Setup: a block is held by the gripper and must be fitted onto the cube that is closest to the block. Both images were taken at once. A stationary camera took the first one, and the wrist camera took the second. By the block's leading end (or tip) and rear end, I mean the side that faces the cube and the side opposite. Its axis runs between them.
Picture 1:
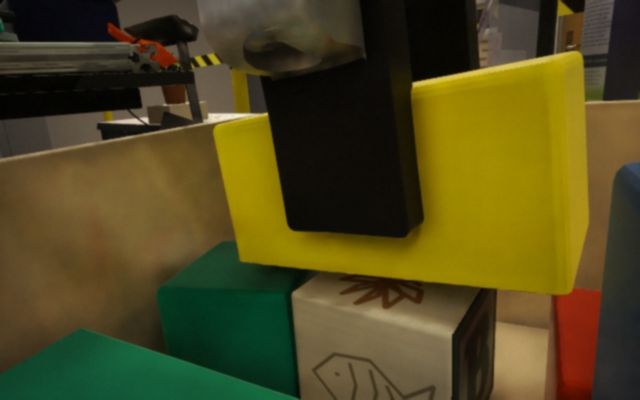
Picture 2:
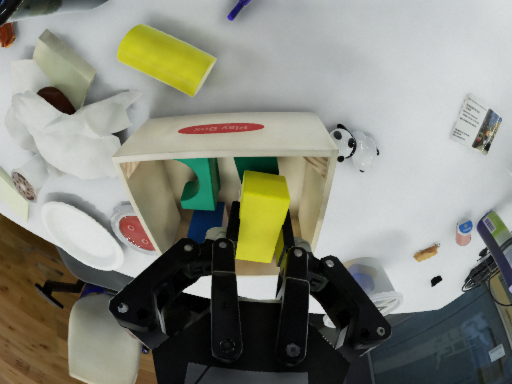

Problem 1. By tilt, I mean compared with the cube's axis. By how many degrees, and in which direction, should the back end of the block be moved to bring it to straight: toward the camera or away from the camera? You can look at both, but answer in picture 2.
7°, away from the camera
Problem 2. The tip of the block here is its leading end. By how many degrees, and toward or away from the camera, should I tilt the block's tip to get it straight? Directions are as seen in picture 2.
7 degrees, toward the camera.
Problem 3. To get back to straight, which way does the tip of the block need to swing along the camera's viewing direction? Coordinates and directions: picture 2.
Toward the camera
